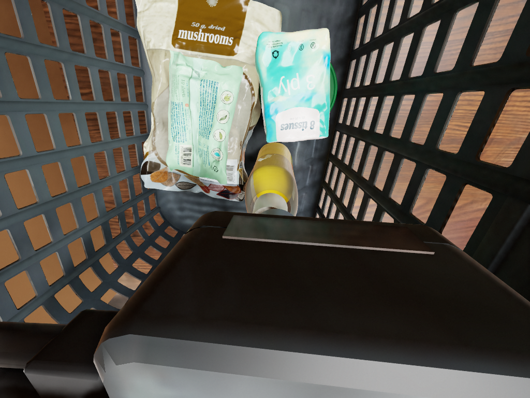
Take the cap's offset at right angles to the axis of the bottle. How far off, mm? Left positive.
-5.0 mm
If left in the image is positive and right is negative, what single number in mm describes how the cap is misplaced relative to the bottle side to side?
-5.0 mm
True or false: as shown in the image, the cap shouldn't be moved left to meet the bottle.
False
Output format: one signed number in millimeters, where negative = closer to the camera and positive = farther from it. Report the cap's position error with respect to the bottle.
2.0
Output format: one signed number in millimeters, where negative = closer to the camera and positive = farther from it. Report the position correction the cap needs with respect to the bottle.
-2.0
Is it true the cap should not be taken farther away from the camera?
Yes
